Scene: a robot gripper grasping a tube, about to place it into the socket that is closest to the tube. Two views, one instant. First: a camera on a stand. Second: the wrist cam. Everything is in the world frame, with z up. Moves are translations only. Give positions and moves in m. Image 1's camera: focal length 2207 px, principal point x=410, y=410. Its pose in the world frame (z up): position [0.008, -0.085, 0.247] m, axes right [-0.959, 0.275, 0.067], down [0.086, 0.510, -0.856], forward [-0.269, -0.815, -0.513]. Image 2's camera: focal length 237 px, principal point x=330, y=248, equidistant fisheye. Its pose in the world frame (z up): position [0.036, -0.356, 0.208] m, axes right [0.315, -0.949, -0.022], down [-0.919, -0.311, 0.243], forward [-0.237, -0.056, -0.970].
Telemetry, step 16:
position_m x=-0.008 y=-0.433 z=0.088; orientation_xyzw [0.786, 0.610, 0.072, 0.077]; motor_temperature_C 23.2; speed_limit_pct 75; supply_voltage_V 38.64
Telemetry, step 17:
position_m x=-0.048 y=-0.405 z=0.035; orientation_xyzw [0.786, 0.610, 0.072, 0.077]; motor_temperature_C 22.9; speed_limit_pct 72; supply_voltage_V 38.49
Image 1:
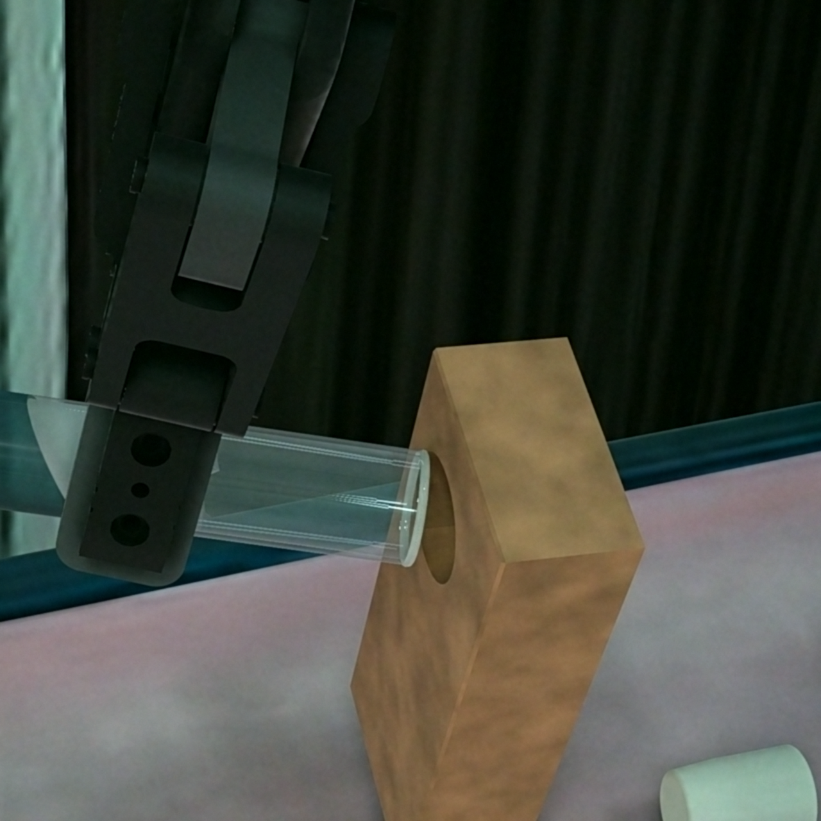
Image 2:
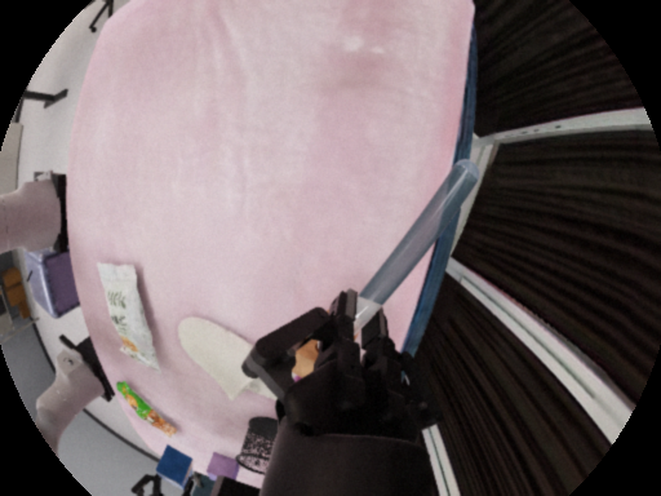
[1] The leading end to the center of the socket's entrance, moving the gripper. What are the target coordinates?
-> x=-0.052 y=-0.406 z=0.032
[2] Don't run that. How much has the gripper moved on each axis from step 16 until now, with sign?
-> x=-0.040 y=0.028 z=-0.053
